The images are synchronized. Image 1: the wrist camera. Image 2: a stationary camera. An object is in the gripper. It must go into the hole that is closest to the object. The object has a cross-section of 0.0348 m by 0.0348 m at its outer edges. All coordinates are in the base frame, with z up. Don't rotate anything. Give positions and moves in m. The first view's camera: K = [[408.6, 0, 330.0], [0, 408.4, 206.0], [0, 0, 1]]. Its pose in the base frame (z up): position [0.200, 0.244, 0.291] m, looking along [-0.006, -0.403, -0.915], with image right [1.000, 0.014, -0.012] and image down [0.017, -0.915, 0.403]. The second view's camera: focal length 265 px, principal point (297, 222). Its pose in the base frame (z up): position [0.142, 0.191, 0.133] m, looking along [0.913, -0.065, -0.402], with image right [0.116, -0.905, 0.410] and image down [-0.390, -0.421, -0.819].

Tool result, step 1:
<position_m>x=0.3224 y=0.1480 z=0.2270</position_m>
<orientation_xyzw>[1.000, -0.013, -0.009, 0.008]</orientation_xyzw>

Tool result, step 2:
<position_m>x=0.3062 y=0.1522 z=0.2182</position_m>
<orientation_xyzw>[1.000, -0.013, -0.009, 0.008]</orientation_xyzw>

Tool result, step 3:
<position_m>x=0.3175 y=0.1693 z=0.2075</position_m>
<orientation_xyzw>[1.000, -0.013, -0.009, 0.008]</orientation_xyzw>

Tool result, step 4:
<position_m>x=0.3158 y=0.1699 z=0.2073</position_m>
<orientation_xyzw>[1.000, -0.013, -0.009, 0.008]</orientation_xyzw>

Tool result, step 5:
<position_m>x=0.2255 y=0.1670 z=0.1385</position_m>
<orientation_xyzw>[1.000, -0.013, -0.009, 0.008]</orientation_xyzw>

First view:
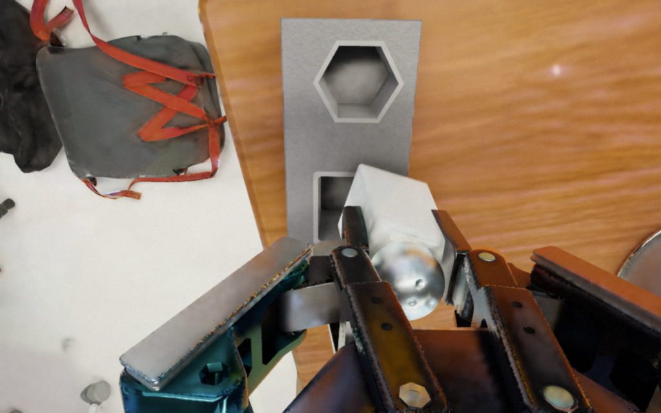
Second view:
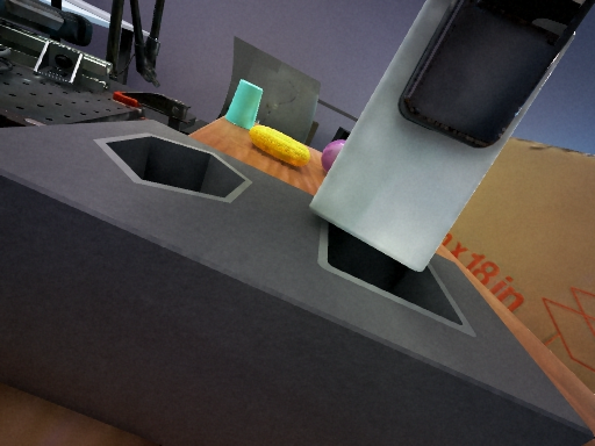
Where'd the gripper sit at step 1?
x=0.3224 y=0.1480 z=0.2270
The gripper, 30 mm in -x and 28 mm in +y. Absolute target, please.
x=0.1955 y=0.1950 z=0.1385
